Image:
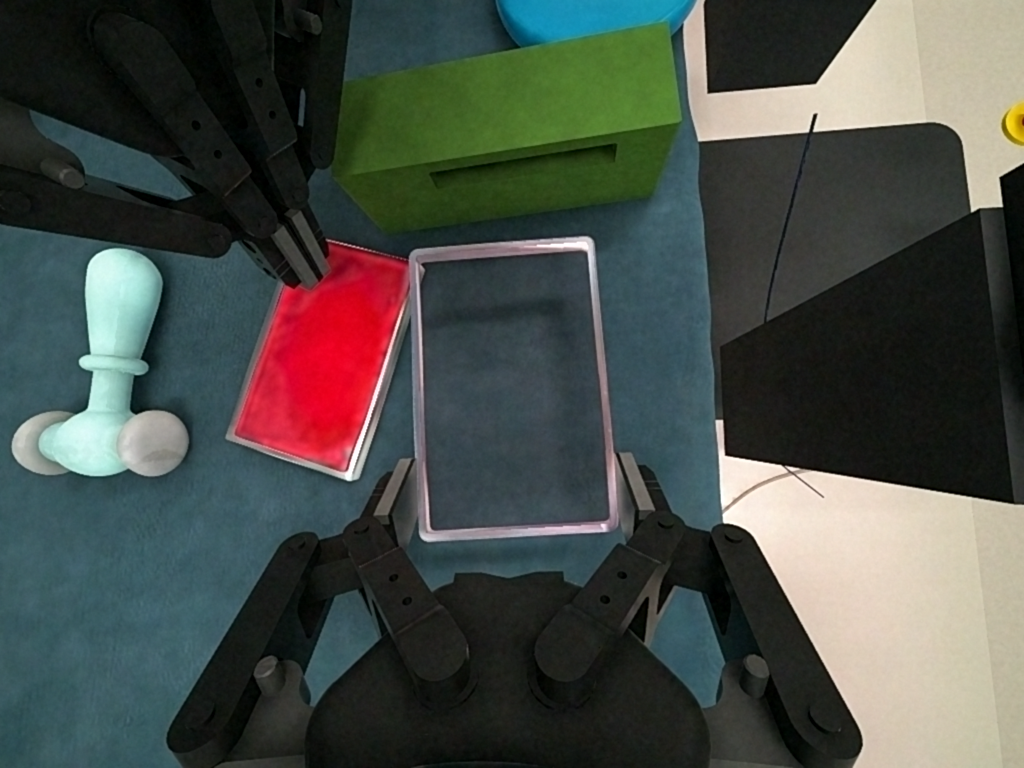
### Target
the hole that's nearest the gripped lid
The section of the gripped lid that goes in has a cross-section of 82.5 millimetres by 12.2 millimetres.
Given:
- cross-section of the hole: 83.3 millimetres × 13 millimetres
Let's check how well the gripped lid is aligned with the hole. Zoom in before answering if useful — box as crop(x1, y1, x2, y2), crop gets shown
crop(160, 0, 730, 570)
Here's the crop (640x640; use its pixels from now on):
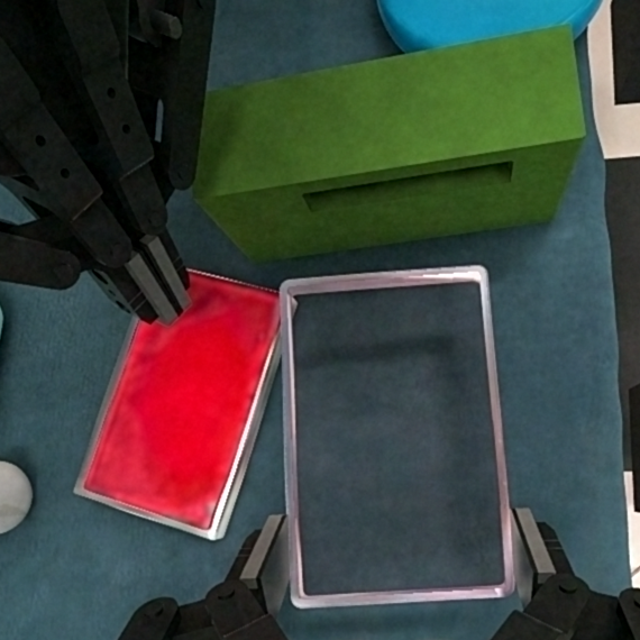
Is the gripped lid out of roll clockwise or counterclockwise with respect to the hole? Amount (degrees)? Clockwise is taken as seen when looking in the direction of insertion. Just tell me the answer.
Clockwise, 4°
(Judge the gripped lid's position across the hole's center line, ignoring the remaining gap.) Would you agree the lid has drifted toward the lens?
No
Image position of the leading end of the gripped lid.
(383, 277)
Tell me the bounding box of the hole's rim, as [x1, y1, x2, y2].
[301, 160, 514, 212]
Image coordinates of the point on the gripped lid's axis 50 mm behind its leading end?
(390, 399)
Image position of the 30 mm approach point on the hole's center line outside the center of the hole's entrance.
(412, 258)
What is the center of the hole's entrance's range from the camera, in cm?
21.0 cm
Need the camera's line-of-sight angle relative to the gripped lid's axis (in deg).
65°
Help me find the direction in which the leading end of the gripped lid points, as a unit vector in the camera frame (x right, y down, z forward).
[-0.06, -0.99, 0.11]
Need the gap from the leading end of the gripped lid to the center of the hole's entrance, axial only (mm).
34.0 mm
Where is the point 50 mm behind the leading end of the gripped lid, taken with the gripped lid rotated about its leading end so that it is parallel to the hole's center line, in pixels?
(392, 398)
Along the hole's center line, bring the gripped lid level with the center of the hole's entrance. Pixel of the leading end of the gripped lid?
(376, 199)
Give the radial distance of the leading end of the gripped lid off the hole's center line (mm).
13.6 mm
